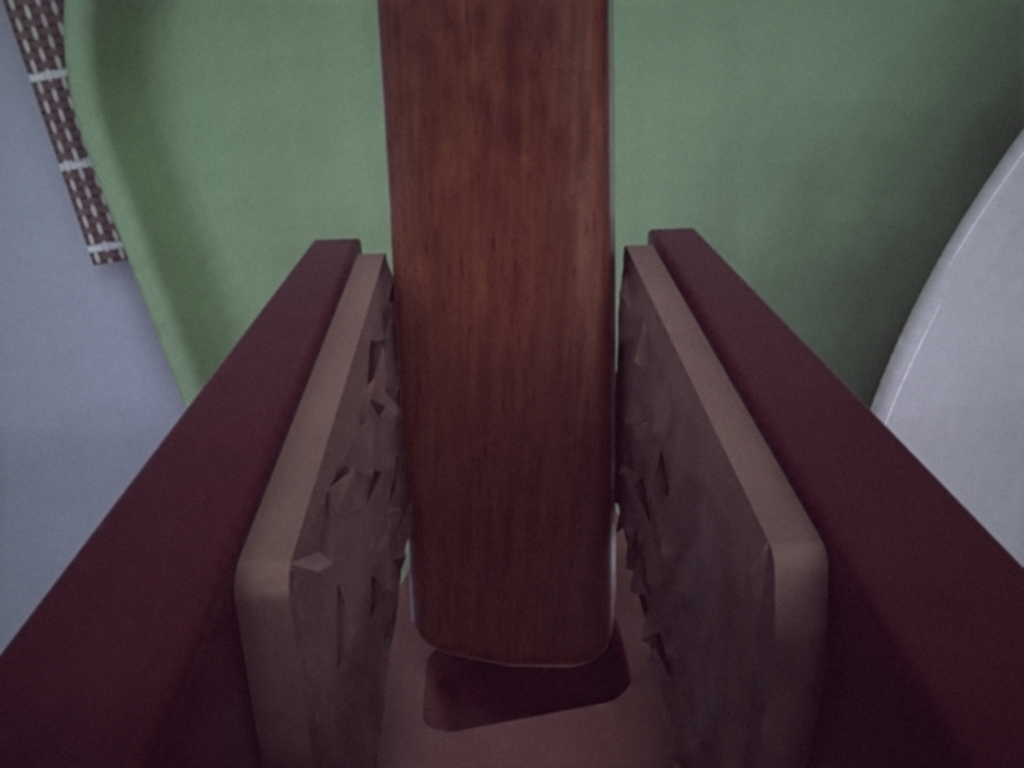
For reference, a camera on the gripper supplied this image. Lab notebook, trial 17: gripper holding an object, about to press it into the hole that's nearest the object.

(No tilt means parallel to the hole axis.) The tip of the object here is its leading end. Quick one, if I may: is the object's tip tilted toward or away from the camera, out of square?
Away
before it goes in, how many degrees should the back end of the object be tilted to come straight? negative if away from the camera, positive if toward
-2°
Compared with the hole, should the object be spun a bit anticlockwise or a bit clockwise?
anticlockwise
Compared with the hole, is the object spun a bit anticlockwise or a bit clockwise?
clockwise
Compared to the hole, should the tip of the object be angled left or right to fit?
Right.
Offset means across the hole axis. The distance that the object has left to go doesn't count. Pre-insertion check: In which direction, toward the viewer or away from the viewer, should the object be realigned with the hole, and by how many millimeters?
Away from the viewer, 0.8 mm
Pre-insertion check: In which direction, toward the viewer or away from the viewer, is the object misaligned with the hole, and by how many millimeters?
Toward the viewer, 0.8 mm
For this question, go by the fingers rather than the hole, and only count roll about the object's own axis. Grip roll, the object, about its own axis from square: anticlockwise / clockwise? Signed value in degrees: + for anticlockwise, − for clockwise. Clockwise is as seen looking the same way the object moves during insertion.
-11
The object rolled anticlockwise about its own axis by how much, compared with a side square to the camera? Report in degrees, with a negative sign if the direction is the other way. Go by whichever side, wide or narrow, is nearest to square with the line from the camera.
-10
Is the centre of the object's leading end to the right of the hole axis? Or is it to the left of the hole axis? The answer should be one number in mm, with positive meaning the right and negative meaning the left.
0.2
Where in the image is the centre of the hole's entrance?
(524, 670)
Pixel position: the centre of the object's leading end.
(518, 640)
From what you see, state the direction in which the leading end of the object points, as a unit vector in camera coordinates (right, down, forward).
[0.03, 0.92, 0.38]
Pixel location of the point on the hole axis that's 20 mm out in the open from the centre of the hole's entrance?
(473, 476)
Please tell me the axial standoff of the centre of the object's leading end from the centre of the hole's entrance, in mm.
3.9 mm
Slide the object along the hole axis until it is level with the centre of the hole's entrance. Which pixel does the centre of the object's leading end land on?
(527, 675)
